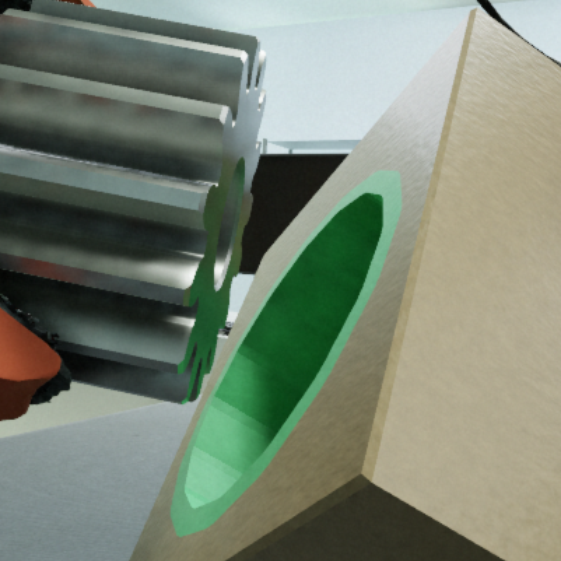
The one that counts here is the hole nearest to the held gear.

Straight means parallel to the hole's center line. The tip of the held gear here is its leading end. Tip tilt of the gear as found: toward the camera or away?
As found, the tip is tilted 14° toward the camera.

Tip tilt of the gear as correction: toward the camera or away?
As correction, the tip should be tilted 14° away from the camera.

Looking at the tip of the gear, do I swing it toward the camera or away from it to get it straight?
Away

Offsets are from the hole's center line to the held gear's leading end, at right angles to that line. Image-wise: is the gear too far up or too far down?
Too far up

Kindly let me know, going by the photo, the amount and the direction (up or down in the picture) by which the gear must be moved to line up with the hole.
Down, 9 mm

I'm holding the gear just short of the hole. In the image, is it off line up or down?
up

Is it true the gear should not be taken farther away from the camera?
No

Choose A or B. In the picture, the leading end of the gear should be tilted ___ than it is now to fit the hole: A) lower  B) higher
A

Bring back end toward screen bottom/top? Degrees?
Toward screen top, 20°

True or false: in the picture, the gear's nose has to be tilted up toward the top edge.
False
